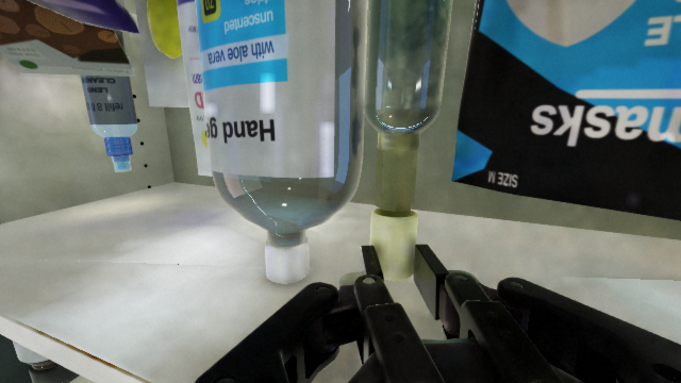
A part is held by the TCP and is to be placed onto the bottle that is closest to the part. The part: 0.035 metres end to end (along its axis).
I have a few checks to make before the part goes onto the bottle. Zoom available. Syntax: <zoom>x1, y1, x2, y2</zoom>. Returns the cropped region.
<zoom>340, 170, 460, 290</zoom>
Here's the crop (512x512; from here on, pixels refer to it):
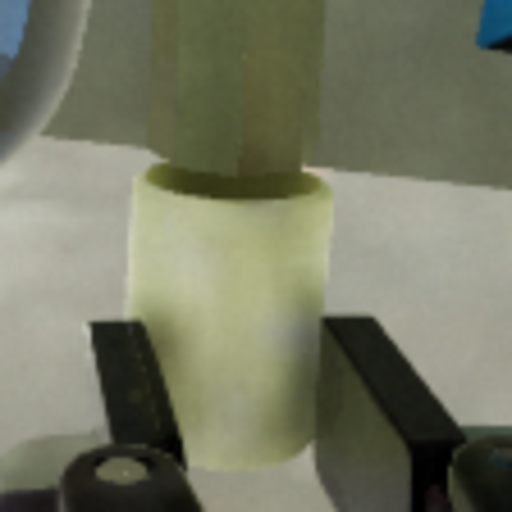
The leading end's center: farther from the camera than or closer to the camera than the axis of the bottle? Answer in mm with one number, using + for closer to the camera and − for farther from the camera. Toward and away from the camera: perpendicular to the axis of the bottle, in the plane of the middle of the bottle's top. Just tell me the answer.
+0.2
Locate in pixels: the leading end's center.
x=232, y=177
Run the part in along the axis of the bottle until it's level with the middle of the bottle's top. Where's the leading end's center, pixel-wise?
x=233, y=151
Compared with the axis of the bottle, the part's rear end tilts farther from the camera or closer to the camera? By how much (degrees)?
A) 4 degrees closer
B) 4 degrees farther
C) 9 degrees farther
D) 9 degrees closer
A
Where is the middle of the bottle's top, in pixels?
x=231, y=151
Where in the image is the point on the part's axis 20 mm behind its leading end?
x=226, y=327
